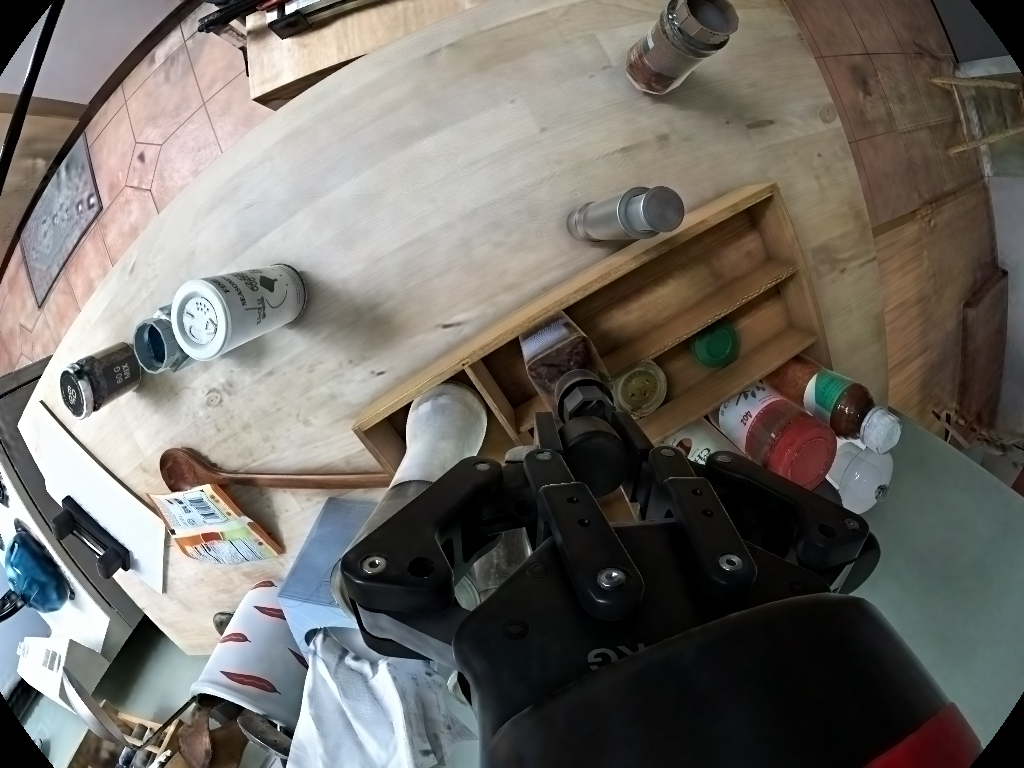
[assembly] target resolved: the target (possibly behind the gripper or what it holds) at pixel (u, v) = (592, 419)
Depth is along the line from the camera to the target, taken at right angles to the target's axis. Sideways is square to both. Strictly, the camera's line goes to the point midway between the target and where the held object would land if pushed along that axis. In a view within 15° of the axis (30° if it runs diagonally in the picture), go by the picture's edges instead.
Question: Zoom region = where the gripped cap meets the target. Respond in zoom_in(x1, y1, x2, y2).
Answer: zoom_in(500, 360, 650, 510)
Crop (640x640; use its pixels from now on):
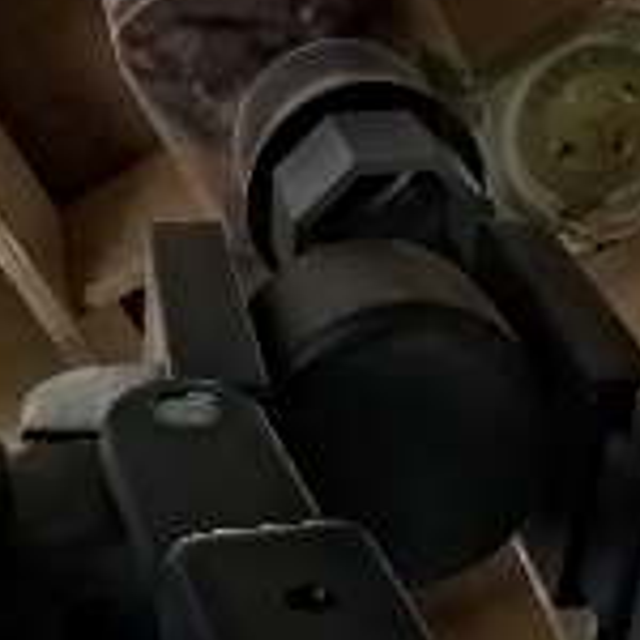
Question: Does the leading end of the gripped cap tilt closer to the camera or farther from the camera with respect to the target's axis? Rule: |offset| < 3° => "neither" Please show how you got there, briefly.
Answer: If it were straight, the gripped cap would be seen about 31° from end-on
It's seen about 26° from end-on
Its rear end leans 31 - 26 = 5° closer to the camera, so its leading end points farther from the camera
Answer: farther
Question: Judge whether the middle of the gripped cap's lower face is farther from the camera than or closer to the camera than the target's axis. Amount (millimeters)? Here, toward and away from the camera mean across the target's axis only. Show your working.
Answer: Leading end at (362, 375), target at (394, 255)
Gap along the axis ≈ 16.6 mm
Pushed straight on, it lands at (329, 297)
Its miss has a component of 10.0 px farther from the camera
Scale that way ≈ 8.77 px/mm
Offset = 10.0 / 8.77 = 1.1 mm
Answer: farther, 1.1 mm
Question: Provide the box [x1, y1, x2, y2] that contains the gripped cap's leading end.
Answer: [221, 238, 501, 504]
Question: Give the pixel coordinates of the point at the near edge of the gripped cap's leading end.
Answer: (303, 253)
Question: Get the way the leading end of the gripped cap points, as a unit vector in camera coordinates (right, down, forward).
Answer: [-0.03, -0.24, 0.97]
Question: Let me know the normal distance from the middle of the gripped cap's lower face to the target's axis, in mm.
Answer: 7.8 mm
